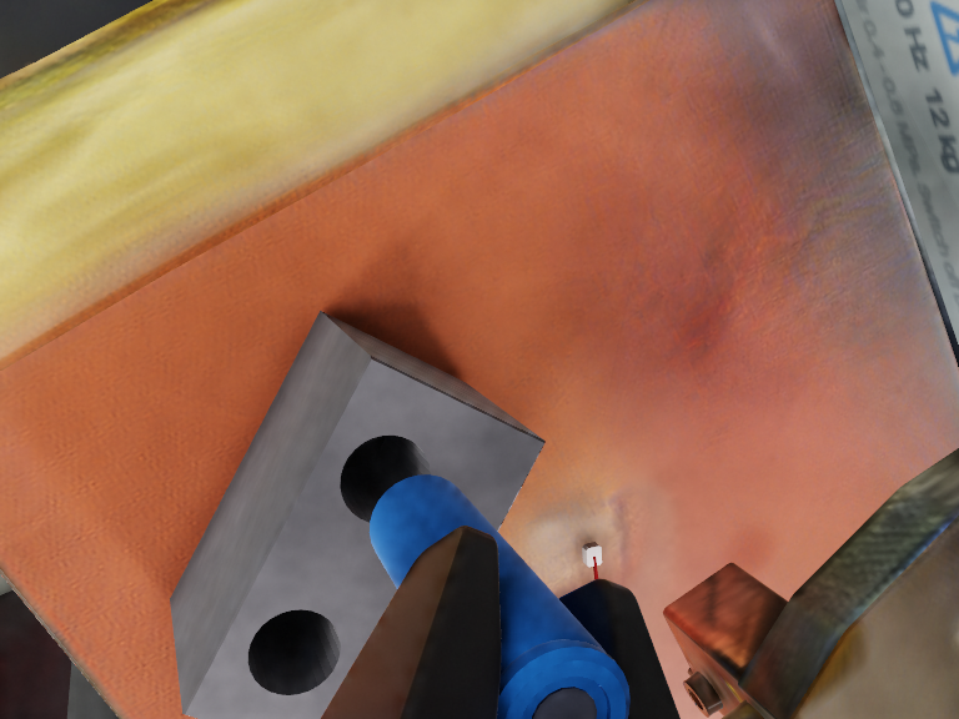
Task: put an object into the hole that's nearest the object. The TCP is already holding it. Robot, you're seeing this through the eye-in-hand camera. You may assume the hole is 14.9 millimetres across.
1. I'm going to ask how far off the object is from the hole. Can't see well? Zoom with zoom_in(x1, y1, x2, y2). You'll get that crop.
zoom_in(170, 280, 590, 700)
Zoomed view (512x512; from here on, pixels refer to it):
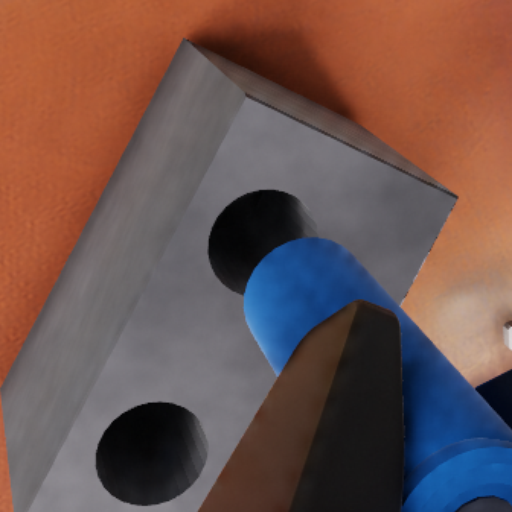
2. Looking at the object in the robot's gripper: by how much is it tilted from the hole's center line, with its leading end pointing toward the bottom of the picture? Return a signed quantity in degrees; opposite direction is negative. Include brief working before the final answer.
Leading end at [303, 294]
30 mm back along its center line: [393, 417]
If it were straight, that would be at [393, 411]
The difference has a component of 5.6 px toward the bottom of the picture
At about 10.16 px/mm, that's 5.6 / 10.16 = 0.6 mm
Its back end leans asin(0.6 / 30) = 1° that way, so its leading end points toward the top of the picture
=> -1
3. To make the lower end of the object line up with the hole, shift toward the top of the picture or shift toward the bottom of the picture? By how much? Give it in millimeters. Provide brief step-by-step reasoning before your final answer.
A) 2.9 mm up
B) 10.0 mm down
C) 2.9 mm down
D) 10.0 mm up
Leading end at [303, 294], hole at [263, 243]
Gap along the axis ≈ 26.0 mm
Pushed straight in, it lands at [250, 224]
Its miss has a component of 20.6 px toward the top of the picture
Scale that way ≈ 7.21 px/mm
Offset = 20.6 / 7.21 = 2.9 mm
=> C
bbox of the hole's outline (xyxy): [208, 189, 318, 297]
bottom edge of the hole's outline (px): [265, 297]
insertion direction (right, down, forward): [-0.32, -0.21, 0.92]
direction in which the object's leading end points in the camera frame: [-0.33, -0.23, 0.92]
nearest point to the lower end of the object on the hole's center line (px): [319, 316]
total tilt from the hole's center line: 1°
